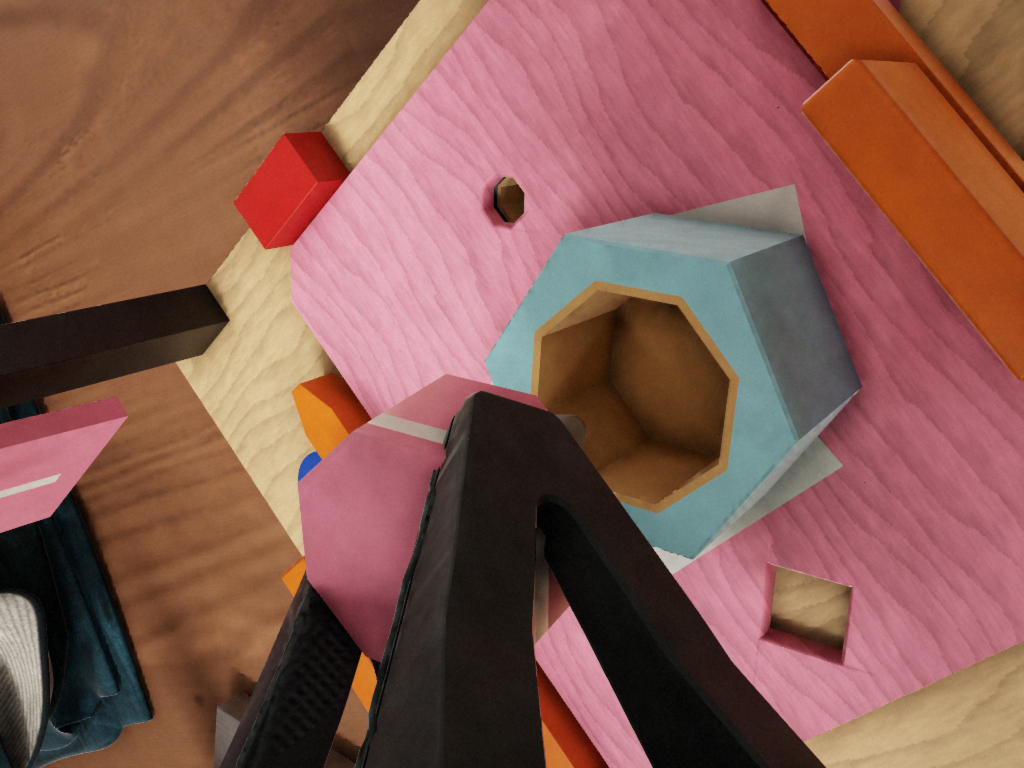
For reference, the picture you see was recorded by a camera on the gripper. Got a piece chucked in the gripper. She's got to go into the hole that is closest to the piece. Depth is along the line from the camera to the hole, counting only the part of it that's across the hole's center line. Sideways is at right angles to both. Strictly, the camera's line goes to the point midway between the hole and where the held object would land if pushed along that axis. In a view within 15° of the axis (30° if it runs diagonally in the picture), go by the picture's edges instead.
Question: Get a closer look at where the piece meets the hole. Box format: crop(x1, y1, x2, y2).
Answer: crop(180, 120, 800, 740)
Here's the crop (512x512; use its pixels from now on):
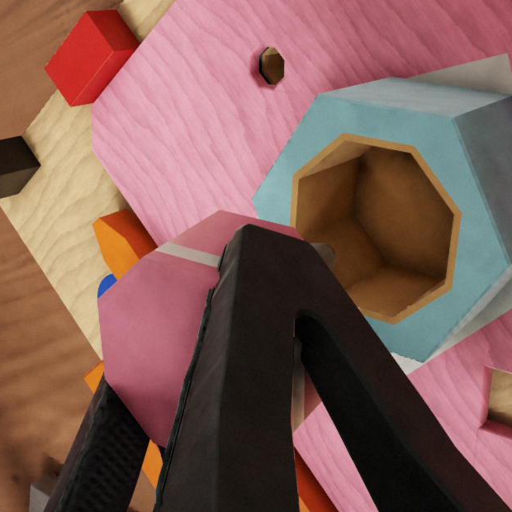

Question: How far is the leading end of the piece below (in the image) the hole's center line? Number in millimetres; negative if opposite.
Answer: +0.1

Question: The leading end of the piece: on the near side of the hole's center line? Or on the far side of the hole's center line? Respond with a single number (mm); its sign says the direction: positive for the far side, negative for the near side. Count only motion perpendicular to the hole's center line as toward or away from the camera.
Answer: +1.5

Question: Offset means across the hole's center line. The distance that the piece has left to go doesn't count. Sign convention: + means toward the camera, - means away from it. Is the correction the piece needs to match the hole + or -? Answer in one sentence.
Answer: The correction is +.

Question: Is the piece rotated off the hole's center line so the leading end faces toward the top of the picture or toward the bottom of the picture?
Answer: Up

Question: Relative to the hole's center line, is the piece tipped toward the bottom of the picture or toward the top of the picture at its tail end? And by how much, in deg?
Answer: Down, 7°

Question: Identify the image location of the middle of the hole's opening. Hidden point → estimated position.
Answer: (369, 229)

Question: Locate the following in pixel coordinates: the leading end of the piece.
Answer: (325, 253)

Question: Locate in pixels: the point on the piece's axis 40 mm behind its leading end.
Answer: (197, 359)

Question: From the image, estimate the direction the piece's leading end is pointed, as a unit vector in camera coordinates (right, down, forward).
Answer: [0.51, -0.35, 0.78]

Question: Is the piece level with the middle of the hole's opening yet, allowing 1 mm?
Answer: No

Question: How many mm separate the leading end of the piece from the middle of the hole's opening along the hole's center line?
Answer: 14.7 mm
